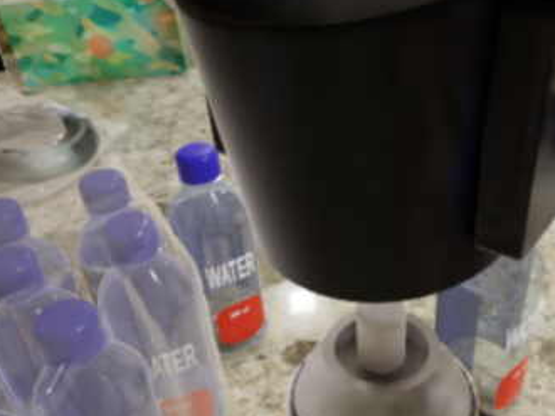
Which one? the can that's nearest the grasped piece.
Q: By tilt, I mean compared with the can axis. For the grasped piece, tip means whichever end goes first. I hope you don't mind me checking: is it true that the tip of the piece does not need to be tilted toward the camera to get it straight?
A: No
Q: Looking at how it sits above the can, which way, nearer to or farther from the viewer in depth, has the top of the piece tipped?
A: Toward the viewer
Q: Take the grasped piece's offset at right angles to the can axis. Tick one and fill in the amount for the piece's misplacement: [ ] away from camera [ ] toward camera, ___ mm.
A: Toward camera, 10.4 mm
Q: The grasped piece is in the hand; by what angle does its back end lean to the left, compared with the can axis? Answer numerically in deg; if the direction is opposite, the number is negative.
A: 6
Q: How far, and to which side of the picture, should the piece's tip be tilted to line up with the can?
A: 6° to the left
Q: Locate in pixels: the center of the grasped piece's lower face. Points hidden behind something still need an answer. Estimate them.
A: (384, 198)
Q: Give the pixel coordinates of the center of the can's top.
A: (381, 305)
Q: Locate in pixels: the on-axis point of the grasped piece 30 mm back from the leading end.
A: (365, 55)
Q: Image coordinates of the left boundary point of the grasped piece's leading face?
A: (255, 209)
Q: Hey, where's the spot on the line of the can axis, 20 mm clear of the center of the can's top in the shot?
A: (381, 237)
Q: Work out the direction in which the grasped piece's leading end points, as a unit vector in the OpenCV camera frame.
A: [0.18, 0.69, 0.70]
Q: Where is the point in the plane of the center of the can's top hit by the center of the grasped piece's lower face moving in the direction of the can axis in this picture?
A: (384, 336)
